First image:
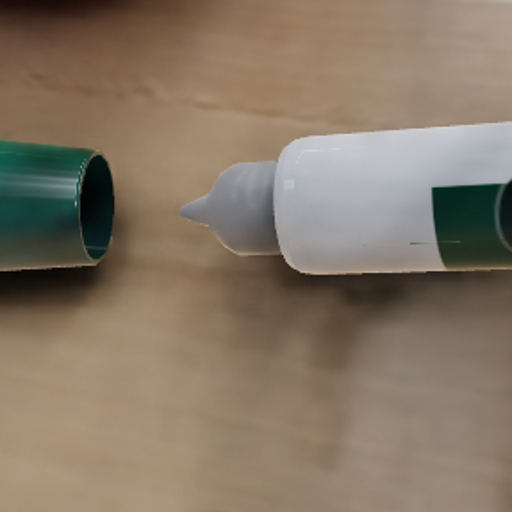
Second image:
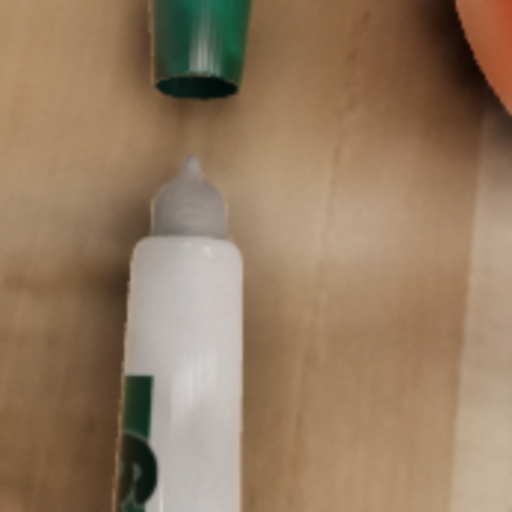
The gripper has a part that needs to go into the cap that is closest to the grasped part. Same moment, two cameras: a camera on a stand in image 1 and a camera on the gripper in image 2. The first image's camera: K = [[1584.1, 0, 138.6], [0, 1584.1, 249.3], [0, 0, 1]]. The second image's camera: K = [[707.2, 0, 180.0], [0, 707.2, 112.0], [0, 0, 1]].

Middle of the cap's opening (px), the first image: (97, 207)
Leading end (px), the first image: (181, 212)
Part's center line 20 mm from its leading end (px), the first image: (330, 204)
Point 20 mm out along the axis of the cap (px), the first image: (244, 210)
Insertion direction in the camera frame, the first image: [-0.96, -0.03, 0.29]
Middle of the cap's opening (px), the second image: (197, 88)
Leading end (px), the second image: (191, 155)
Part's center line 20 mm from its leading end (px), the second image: (186, 277)
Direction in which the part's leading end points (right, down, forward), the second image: [0.05, -0.93, 0.36]
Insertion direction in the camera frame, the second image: [0.05, -0.97, 0.25]
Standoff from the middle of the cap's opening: 12 mm
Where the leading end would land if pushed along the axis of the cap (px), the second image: (194, 87)
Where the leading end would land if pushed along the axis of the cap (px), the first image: (96, 210)

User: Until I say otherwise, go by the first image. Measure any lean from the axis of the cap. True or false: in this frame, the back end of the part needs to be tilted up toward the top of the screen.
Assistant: False

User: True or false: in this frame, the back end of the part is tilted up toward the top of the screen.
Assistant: True

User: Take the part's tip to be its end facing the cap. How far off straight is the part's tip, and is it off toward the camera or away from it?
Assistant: 5°, away from the camera

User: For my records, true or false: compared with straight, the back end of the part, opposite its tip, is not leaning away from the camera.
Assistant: True
